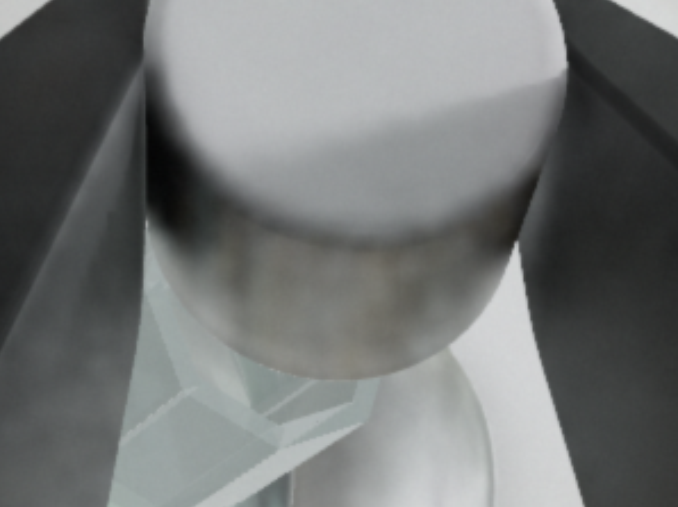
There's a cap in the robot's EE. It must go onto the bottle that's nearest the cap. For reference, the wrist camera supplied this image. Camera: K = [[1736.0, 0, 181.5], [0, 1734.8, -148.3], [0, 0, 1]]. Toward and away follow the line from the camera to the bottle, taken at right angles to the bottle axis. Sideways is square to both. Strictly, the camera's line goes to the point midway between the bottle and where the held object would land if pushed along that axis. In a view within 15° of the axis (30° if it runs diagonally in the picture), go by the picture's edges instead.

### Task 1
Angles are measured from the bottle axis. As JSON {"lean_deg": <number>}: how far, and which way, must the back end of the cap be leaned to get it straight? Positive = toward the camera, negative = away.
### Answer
{"lean_deg": -22}

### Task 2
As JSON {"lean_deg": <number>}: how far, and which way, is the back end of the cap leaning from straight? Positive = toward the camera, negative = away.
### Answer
{"lean_deg": 22}

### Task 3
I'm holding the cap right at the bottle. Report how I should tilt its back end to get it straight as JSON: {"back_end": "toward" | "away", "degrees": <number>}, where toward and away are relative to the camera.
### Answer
{"back_end": "away", "degrees": 22}

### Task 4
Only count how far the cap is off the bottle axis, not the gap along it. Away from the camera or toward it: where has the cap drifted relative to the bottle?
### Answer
Away from it

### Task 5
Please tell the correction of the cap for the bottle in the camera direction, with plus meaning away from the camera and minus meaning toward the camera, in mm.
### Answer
-3 mm

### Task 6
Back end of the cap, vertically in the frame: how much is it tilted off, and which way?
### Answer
15°, up

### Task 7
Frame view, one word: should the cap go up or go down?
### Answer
down

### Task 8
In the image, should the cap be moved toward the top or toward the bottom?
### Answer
Bottom
